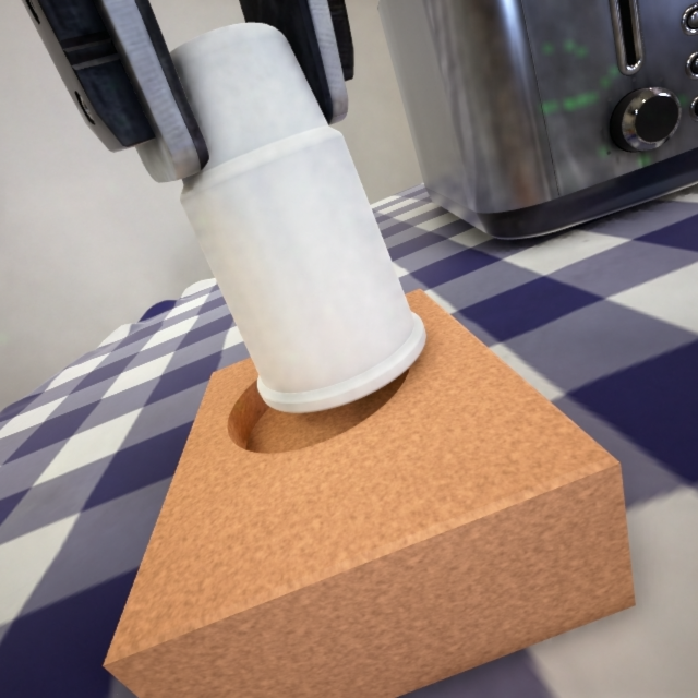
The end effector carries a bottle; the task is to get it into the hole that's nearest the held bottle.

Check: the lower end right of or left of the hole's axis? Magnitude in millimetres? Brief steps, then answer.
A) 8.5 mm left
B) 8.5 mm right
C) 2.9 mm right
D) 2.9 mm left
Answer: Lower end at [342, 359], hole at [317, 383]
Gap along the axis ≈ 2.0 mm
Pushed straight in, it lands at [345, 365]
Its miss has a component of 32.5 px right
Scale that way ≈ 3.84 px/mm
Offset = 32.5 / 3.84 = 8.5 mm
=> B

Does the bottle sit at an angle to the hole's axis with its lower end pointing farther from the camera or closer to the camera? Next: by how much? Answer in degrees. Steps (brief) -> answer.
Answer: If it were straight, the bottle would be seen about 65° from end-on
It's seen about 65° from end-on
Its upper end leans 65 - 65 = 0°
=> 0°

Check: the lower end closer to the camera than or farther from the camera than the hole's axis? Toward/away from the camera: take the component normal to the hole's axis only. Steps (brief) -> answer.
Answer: Lower end at [342, 359], hole at [317, 383]
Gap along the axis ≈ 2.0 mm
Pushed straight in, it lands at [345, 365]
Its miss has a component of 4.4 px farther from the camera
Scale that way ≈ 1.72 px/mm
Offset = 4.4 / 1.72 = 2.6 mm
=> Farther

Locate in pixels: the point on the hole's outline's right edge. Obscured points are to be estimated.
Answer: [404, 343]

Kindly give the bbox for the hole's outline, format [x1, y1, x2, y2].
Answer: [227, 333, 411, 453]

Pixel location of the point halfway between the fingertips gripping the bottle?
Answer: [253, 153]

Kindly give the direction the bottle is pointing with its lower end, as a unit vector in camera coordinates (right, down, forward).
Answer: [0.35, 0.85, 0.40]

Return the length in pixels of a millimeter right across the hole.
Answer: 3.9

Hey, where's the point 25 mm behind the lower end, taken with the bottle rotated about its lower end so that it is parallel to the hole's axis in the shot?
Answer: [304, 272]
